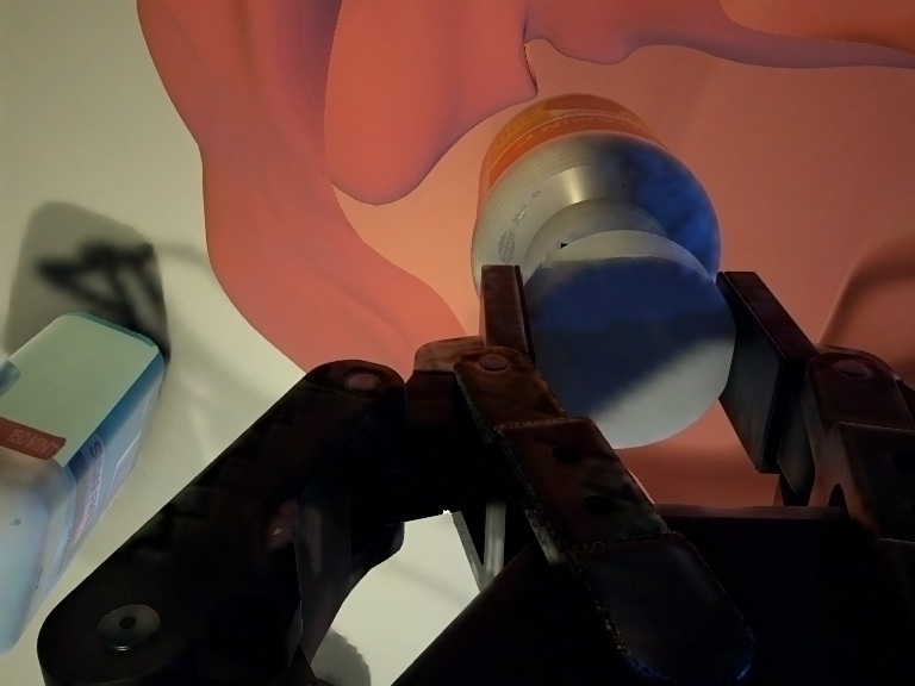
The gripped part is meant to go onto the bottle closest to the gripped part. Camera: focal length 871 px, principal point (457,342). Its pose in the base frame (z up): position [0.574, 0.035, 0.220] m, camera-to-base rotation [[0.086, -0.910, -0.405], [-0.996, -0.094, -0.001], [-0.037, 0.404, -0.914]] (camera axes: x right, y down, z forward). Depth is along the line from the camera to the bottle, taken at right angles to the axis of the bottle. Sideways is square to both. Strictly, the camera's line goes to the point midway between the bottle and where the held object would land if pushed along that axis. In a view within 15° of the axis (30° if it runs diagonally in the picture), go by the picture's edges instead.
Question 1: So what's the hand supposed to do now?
Tilt the gripped part's tail end 5° nearer to the camera, pivoting on its leading end. Shift the gripped part 2 mm nearer to the camera. Then guide it straight on.

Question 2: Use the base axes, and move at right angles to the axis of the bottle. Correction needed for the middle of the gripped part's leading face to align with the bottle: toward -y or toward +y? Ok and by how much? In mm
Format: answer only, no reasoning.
0 mm

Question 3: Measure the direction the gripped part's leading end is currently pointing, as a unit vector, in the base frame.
[0.07, 0.05, -1.00]

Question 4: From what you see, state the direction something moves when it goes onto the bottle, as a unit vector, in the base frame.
[0.00, 0.00, -1.00]

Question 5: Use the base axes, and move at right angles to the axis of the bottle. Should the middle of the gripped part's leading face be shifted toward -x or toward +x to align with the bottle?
+x
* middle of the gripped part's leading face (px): (615,327)
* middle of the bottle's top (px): (607,297)
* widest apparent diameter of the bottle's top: 157 px
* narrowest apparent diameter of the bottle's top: 142 px
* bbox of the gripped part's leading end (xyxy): [511, 230, 719, 415]
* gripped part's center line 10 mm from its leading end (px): (624,353)
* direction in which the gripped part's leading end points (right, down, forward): [-0.01, -0.47, 0.88]
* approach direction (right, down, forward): [0.04, -0.40, 0.91]
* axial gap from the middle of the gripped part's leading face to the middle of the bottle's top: 11 mm
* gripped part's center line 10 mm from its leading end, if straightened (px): (622,349)
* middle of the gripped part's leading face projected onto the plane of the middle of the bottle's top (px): (608,306)
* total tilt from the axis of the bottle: 5°
